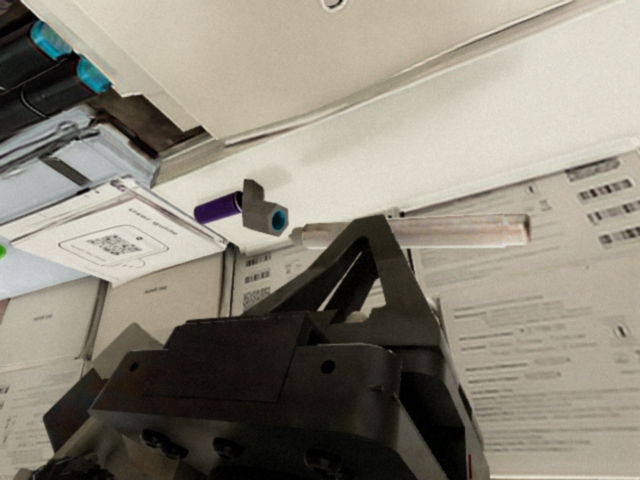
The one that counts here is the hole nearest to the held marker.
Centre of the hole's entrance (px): (278, 220)
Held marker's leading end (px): (288, 236)
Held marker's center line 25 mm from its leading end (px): (329, 235)
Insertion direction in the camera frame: [-0.81, -0.20, 0.55]
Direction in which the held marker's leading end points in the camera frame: [-0.82, 0.02, 0.57]
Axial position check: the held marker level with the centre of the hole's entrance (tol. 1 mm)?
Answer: No
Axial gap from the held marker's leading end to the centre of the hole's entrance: 0.011 m
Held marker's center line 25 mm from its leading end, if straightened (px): (329, 247)
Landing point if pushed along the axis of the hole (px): (272, 232)
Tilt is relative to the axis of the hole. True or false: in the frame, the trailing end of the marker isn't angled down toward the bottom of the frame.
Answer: True
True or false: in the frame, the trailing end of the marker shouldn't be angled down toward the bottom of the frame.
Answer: False
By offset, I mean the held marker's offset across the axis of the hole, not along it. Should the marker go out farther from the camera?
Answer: Yes
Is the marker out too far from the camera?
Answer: No
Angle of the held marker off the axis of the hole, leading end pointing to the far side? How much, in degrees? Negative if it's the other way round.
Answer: 3
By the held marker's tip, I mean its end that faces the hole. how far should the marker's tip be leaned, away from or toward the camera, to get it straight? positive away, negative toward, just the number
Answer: -3°
